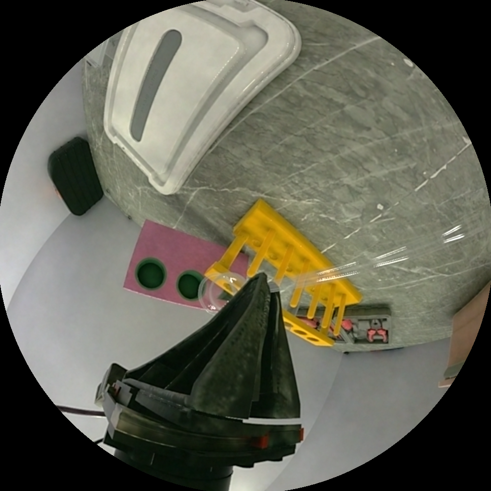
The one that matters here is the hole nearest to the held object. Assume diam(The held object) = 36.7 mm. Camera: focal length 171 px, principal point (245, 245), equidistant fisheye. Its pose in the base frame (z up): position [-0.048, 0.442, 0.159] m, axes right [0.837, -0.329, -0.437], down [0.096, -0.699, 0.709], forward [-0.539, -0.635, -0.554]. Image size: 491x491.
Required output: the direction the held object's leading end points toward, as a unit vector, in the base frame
[-0.89, -0.46, 0.08]
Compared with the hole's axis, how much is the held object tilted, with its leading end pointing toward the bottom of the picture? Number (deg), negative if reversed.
+1
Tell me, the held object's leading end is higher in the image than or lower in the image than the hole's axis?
Lower
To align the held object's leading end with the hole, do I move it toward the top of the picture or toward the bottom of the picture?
Up
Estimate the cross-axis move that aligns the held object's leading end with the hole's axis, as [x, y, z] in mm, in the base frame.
[-3.0, 4.7, -16.9]
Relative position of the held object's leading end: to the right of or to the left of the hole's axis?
Left
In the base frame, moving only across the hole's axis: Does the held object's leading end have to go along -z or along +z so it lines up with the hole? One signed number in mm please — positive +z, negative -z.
-17
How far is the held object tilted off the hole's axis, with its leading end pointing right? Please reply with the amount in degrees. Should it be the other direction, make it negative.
-7
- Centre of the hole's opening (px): (191, 285)
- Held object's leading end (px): (217, 294)
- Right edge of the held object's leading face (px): (235, 295)
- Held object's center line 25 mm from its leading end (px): (234, 292)
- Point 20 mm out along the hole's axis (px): (195, 284)
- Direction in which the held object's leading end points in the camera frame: [-0.63, 0.29, 0.72]
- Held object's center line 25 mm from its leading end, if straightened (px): (231, 292)
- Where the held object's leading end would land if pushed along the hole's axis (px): (188, 297)
